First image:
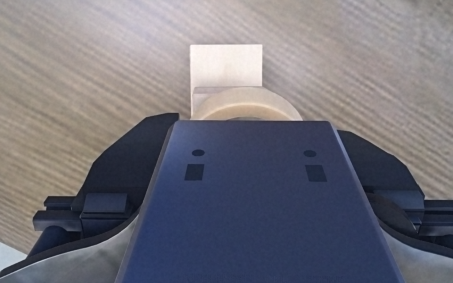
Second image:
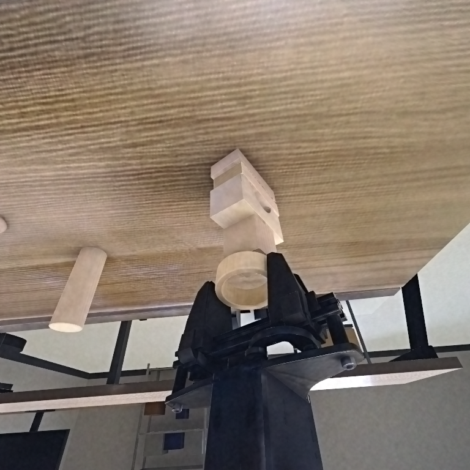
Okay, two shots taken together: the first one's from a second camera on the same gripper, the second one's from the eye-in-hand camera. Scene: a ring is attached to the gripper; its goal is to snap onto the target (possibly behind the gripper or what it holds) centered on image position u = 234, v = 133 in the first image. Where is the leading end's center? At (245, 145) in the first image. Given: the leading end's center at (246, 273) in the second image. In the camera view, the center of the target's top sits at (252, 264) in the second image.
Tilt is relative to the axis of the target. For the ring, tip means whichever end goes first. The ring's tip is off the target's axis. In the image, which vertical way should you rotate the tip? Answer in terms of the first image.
Down
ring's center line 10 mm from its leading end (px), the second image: (247, 285)
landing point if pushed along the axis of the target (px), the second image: (246, 264)
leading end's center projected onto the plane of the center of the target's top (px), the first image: (243, 141)
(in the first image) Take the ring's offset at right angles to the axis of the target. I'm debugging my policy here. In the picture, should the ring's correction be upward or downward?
Upward
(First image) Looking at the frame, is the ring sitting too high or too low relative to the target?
Too low
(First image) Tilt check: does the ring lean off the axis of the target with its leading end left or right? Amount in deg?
5 degrees right
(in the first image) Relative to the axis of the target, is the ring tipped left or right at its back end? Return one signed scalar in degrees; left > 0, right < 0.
5
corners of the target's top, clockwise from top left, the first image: (191, 92), (275, 91), (274, 172), (193, 174)
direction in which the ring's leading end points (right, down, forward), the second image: [0.02, -0.61, 0.79]
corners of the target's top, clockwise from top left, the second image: (223, 263), (259, 247), (280, 265), (246, 278)
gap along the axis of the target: 7.1 mm
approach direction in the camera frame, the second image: [-0.05, -0.78, 0.62]
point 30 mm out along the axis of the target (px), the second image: (257, 306)
